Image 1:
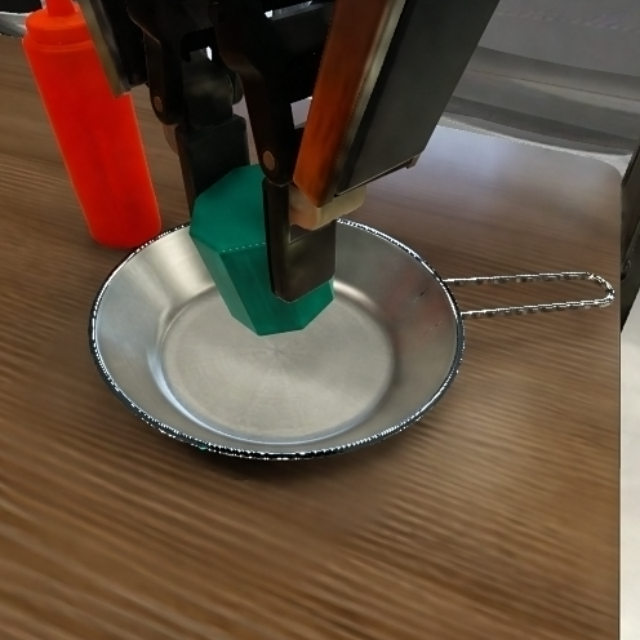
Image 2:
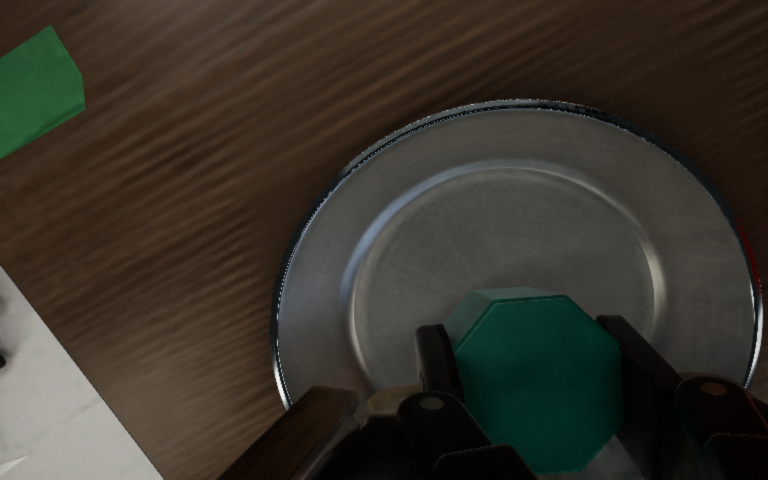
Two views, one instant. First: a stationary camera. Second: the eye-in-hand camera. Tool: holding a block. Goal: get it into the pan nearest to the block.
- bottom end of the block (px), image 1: (282, 292)
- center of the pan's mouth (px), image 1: (278, 307)
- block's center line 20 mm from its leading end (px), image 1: (266, 251)
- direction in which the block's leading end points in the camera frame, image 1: [0.24, 0.52, 0.82]
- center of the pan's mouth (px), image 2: (510, 344)
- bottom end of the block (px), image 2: (505, 357)
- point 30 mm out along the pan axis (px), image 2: (525, 400)
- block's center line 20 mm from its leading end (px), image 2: (520, 370)
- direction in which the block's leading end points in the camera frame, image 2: [-0.01, 0.02, 1.00]
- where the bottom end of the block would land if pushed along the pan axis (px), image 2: (501, 343)
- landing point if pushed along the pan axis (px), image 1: (281, 311)

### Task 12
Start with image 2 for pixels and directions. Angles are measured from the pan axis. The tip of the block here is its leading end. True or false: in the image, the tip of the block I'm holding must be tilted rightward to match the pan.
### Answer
True

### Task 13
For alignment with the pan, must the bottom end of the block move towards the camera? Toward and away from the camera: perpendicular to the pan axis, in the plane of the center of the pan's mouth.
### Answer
no

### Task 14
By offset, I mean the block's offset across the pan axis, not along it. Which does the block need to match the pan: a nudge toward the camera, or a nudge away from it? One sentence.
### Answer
It needs a nudge away from the camera.

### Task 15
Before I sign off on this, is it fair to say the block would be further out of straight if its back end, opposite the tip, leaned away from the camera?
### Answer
No

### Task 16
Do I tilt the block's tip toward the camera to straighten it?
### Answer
Yes.

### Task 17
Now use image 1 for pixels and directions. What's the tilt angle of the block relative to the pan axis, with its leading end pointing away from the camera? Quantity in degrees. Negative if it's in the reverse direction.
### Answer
+9

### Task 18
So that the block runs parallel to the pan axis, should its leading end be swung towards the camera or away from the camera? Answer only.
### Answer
towards

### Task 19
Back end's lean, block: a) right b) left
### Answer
b

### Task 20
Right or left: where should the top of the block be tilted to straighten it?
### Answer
right
